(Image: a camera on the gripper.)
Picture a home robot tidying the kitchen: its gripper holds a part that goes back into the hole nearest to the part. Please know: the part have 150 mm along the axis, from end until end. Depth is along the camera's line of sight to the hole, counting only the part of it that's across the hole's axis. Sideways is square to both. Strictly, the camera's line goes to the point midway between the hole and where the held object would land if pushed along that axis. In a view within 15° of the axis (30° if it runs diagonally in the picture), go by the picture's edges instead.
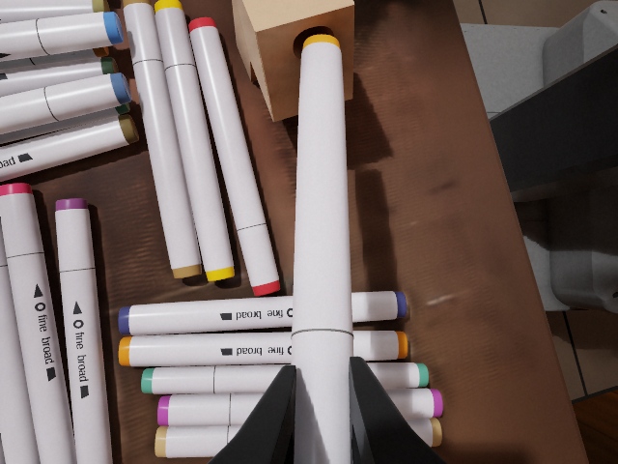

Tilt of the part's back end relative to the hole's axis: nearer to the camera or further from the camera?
Nearer
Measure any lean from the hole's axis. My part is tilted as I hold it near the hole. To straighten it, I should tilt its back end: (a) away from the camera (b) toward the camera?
a
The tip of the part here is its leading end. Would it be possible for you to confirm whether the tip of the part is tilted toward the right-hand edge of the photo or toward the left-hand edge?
It is tilted toward the right-hand edge.
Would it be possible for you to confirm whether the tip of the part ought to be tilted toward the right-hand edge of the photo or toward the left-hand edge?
It ought to be tilted toward the left-hand edge.
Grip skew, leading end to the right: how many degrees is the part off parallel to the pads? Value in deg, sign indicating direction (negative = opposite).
0
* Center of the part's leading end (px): x=321, y=47
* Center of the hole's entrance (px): x=313, y=43
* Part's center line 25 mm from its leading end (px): x=321, y=93
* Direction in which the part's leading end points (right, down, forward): [0.01, -0.87, 0.49]
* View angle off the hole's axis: 42°
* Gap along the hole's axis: 2.8 mm
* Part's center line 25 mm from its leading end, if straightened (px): x=343, y=91
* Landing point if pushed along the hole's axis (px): x=319, y=42
